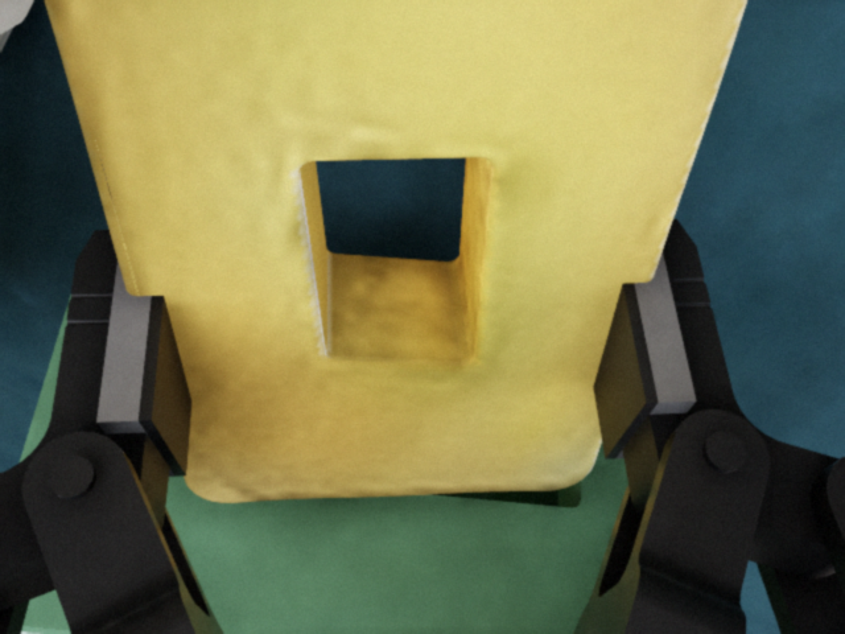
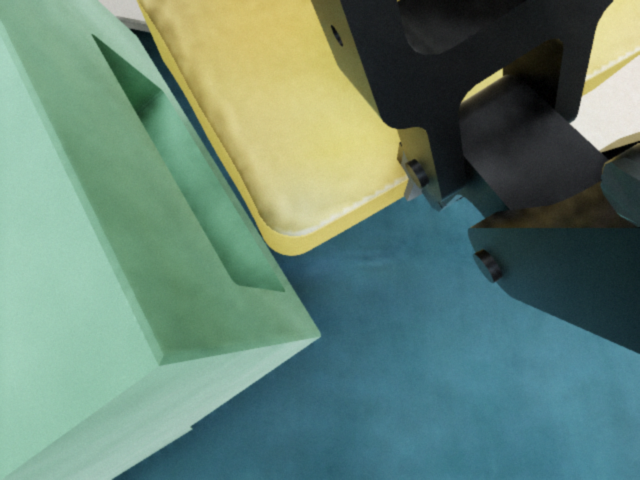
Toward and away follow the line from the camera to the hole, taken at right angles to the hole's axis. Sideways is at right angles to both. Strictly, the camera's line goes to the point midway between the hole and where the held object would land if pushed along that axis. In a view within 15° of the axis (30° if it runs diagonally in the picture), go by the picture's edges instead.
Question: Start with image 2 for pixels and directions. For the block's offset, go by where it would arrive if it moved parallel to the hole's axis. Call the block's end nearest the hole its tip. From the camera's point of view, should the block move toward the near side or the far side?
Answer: Toward the far side.

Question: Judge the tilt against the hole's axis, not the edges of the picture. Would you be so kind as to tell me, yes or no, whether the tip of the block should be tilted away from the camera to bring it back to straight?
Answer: Yes

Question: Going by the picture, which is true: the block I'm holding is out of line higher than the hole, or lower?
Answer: higher

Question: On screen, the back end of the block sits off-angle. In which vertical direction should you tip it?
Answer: Up

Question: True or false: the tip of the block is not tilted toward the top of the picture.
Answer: False
